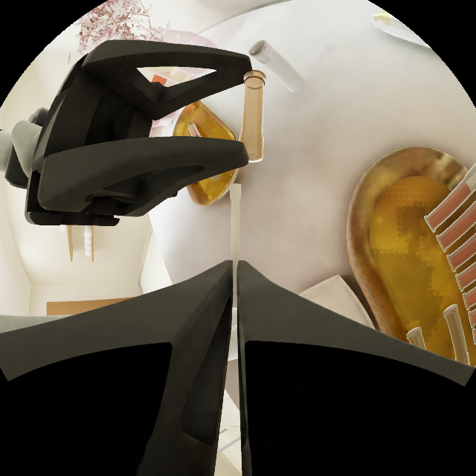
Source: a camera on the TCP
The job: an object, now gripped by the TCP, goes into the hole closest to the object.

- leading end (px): x=235, y=183
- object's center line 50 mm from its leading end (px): x=235, y=305
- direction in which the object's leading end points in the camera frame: [0.01, -0.97, -0.25]
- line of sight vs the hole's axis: 69.8 degrees
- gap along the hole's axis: 10 mm
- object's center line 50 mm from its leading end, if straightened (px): x=232, y=316
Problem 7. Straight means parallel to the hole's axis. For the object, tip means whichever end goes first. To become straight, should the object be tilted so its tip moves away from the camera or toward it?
It should be tilted so its tip moves away from the camera.
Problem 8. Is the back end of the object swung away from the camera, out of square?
Yes
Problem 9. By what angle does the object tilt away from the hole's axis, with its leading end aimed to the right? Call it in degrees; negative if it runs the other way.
-0.8
